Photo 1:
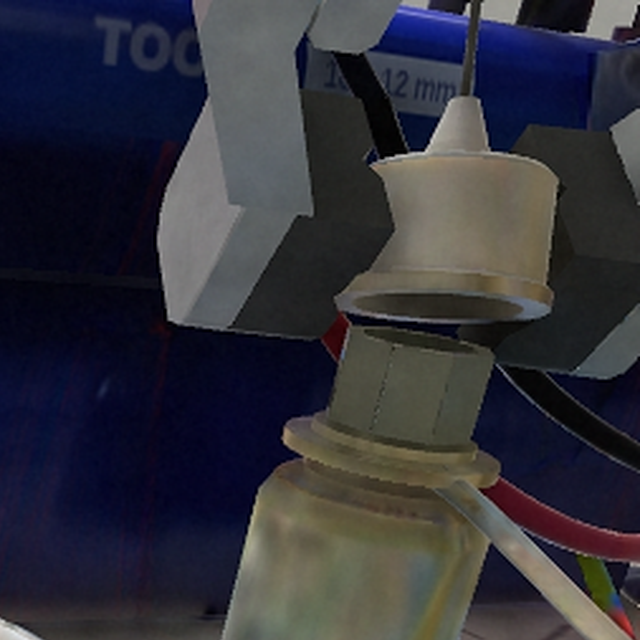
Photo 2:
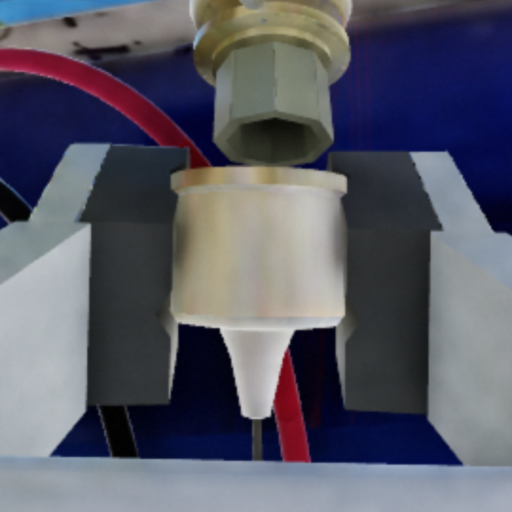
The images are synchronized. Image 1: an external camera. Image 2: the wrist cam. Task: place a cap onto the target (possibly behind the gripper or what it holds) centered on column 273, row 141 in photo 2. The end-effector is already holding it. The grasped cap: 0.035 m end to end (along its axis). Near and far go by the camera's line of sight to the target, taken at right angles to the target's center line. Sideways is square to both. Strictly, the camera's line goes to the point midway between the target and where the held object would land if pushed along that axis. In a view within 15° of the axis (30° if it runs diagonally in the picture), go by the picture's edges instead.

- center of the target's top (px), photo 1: (419, 340)
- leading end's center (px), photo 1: (435, 306)
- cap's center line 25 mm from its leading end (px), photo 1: (473, 37)
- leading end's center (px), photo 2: (258, 178)
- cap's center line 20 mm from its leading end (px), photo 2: (256, 427)
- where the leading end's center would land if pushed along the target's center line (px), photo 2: (258, 149)
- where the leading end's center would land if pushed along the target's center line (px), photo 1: (426, 338)
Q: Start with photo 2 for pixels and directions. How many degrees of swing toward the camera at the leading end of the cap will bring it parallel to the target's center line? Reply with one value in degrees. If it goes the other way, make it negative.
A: -17
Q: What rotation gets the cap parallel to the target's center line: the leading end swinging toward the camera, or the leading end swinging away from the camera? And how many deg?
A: away, 17 degrees
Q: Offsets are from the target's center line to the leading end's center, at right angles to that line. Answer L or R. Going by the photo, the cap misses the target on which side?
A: L
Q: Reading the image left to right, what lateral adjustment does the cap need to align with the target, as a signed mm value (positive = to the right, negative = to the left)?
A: +1.8 mm
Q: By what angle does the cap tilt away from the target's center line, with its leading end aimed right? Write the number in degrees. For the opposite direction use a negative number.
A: 1
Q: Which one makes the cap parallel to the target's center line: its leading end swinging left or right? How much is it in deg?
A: left, 1 degree
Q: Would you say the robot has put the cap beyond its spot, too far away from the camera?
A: Yes
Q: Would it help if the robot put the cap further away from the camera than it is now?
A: No
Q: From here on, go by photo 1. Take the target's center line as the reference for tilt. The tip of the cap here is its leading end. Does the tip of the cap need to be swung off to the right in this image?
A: No.
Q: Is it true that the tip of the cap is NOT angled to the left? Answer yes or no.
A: yes
